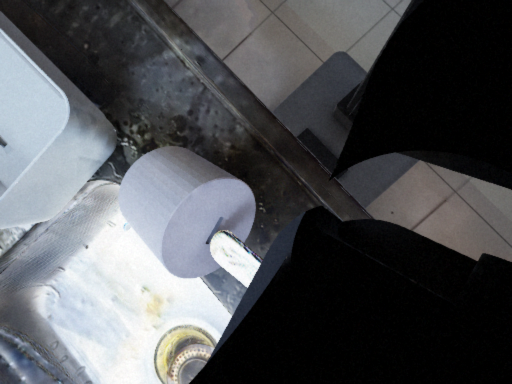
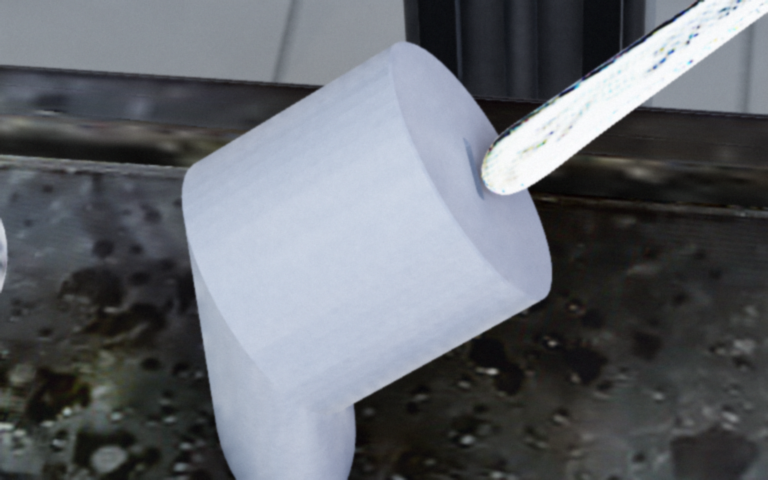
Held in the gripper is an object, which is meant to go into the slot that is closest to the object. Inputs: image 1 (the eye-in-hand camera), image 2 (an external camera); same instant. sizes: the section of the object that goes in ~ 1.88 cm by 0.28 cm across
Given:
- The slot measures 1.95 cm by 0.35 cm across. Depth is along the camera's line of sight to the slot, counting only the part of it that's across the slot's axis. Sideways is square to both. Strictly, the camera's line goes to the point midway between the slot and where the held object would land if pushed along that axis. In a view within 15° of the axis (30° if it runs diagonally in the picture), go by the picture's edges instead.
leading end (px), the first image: [213, 237]
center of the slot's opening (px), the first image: [214, 230]
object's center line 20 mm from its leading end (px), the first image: [232, 254]
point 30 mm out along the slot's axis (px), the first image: [247, 257]
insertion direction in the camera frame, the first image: [-0.68, -0.40, 0.61]
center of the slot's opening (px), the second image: [473, 168]
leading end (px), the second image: [483, 181]
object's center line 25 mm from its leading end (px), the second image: [568, 122]
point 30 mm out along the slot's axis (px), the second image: [582, 106]
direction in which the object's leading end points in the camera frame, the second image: [-0.77, 0.53, 0.36]
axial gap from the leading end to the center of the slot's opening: 0.1 cm
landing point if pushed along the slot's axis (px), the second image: [479, 183]
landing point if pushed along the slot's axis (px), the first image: [212, 236]
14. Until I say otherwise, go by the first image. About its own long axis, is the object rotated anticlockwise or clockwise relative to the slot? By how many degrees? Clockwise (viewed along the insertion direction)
0°
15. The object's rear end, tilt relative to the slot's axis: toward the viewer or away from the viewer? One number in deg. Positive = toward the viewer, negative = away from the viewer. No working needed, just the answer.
5
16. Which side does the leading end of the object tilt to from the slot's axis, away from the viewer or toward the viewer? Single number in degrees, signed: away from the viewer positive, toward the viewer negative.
5
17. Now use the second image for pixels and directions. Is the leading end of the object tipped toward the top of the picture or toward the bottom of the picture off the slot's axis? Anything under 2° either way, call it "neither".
down
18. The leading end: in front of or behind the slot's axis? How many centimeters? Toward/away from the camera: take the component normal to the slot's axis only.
0.2 cm in front
